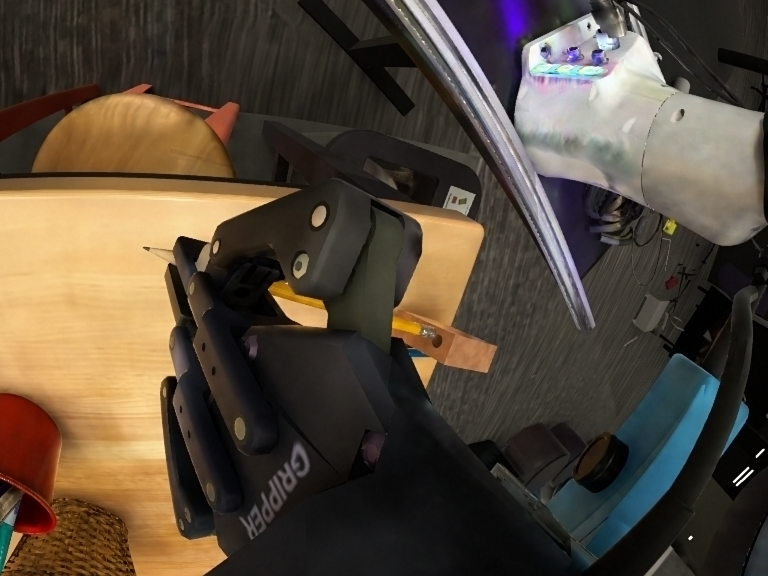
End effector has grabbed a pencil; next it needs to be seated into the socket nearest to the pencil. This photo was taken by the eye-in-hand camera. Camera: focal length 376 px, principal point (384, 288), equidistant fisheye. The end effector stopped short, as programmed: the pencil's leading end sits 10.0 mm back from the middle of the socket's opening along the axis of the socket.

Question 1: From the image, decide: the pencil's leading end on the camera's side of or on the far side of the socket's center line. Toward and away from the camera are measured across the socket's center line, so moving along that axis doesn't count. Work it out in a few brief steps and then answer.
Leading end at (431, 333), socket at (437, 341)
Gap along the axis ≈ 10.0 mm
Pushed straight in, it lands at (442, 335)
Its miss has a component of 3.3 px towards the camera
Scale that way ≈ 1.04 px/mm
Offset = 3.3 / 1.04 = 3.2 mm
Final answer: Camera's side

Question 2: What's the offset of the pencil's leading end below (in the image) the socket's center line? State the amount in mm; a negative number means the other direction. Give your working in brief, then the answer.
Leading end at (431, 333), socket at (437, 341)
Gap along the axis ≈ 10.0 mm
Pushed straight in, it lands at (442, 335)
Its miss has a component of 6.3 px up in the image
Scale that way ≈ 1.48 px/mm
Offset = 6.3 / 1.48 = 4.3 mm
Final answer: -4.3

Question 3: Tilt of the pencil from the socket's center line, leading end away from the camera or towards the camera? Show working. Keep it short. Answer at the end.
If it were straight, the pencil would be seen about 46° from end-on
It's seen about 42° from end-on
Its tail end leans 46 - 42 = 4° towards the camera, so its leading end points away from the camera
Final answer: Away

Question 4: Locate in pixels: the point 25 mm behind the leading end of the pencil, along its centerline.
(405, 325)

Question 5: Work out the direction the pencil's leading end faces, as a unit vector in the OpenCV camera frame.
[0.73, 0.26, 0.63]

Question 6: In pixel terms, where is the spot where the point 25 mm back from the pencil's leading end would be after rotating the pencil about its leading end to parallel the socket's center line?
(403, 325)

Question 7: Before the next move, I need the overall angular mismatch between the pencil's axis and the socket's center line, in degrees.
4°
